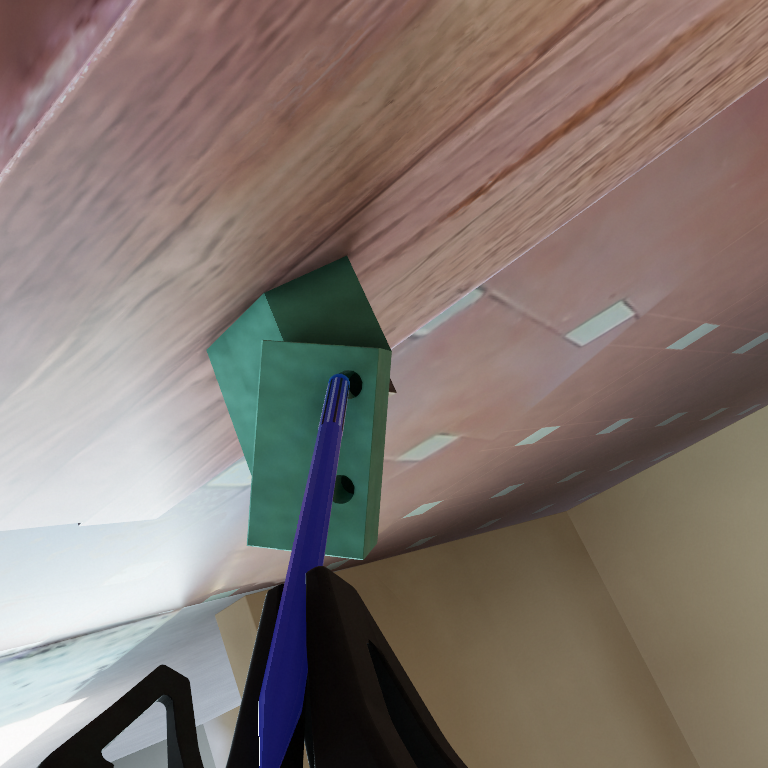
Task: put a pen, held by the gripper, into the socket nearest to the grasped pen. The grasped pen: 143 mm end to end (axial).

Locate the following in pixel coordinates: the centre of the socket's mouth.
(348, 384)

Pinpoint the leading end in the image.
(339, 381)

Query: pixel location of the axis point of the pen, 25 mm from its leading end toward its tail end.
(333, 414)

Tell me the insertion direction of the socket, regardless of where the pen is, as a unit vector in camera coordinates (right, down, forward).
[0.17, 0.00, 0.99]

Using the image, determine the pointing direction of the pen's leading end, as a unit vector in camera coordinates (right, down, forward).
[0.01, -0.37, 0.93]

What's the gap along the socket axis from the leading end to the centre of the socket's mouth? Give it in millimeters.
Can't tell exactly from nearly end-on: about 0 to 24 mm. A look from the side would help.

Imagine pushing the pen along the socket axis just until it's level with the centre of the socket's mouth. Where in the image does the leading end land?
(341, 381)

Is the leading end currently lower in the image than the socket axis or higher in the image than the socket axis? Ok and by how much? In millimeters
0.9 mm higher

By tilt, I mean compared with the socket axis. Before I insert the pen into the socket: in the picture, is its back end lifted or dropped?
Dropped

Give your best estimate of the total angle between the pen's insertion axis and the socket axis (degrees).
23.5
